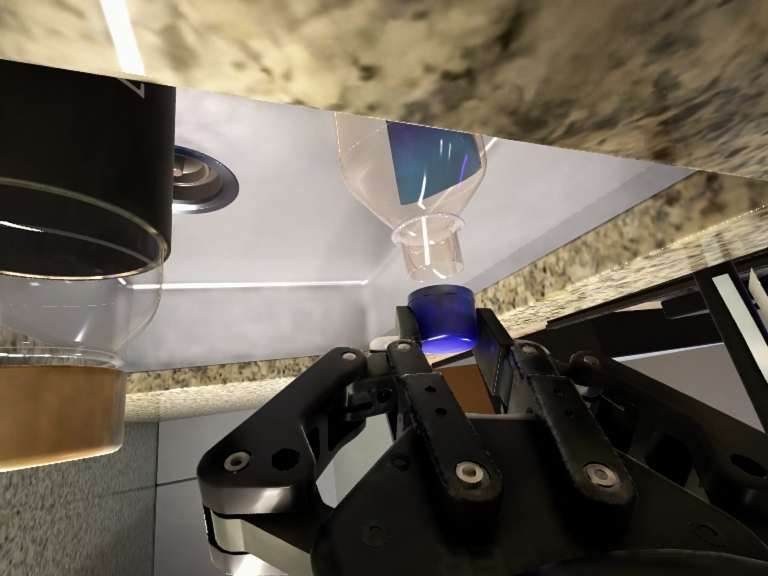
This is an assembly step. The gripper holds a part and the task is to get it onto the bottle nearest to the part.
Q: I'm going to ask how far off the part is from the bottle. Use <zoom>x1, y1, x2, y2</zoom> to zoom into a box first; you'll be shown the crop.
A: <zoom>370, 240, 500, 370</zoom>
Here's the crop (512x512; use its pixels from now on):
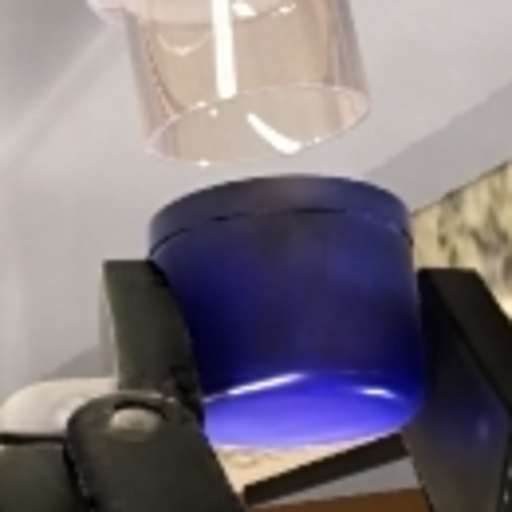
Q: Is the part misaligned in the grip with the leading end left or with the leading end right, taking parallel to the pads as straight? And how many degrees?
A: 0.8° left
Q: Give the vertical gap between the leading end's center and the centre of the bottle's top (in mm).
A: 8.2
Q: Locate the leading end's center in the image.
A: [276, 226]
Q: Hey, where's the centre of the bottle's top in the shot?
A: [257, 127]
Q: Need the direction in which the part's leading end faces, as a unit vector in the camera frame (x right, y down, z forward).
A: [-0.01, -0.92, 0.40]
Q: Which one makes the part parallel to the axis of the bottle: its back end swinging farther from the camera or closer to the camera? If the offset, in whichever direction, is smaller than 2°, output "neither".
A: Farther
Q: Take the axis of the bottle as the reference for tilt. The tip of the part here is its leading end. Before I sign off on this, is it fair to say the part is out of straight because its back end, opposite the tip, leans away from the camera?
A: No
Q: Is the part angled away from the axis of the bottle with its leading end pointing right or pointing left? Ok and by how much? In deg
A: 6.1° right
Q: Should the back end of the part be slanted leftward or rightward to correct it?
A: It should be slanted rightward.
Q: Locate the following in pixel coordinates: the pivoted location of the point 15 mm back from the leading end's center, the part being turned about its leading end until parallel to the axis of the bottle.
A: [300, 351]
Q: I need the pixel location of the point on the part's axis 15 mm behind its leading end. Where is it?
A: [285, 349]
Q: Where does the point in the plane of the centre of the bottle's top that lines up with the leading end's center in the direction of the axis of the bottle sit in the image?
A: [263, 160]
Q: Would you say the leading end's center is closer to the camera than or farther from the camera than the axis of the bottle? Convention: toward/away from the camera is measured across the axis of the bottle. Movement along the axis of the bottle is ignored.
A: Farther
